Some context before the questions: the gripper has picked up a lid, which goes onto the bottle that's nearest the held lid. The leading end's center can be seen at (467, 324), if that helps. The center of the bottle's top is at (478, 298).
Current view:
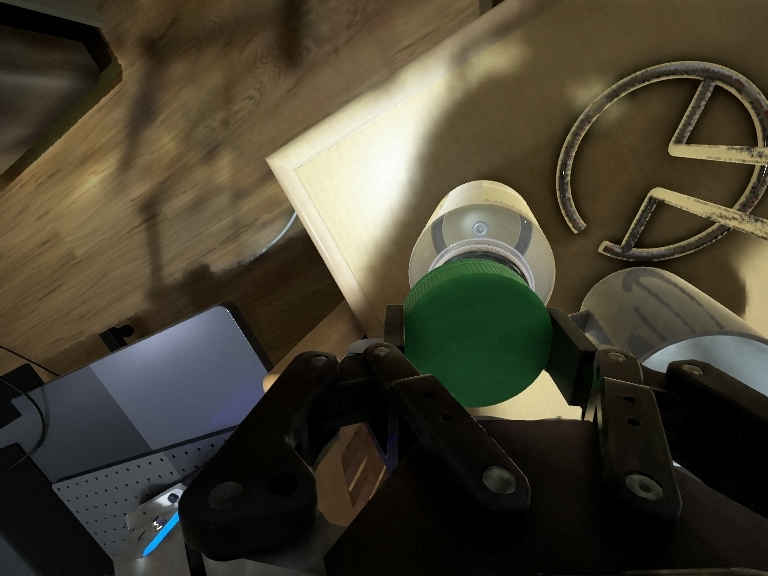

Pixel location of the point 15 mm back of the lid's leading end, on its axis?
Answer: (474, 340)

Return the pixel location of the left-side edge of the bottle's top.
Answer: (427, 295)

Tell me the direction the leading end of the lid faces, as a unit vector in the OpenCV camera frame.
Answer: [0.02, -0.35, 0.94]

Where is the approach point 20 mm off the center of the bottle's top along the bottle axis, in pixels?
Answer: (477, 316)

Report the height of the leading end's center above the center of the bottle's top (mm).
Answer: 26 mm

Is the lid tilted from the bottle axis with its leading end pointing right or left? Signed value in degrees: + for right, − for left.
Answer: -12

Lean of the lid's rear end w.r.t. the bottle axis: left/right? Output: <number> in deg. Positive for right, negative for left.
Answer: 12

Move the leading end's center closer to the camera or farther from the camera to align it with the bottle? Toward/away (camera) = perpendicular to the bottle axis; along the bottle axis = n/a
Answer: Closer

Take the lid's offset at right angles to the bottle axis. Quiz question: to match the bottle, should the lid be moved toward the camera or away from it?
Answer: Toward it

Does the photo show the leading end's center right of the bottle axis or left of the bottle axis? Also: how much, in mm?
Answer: Left, 4 mm

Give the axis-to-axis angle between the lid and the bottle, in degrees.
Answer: 12 degrees
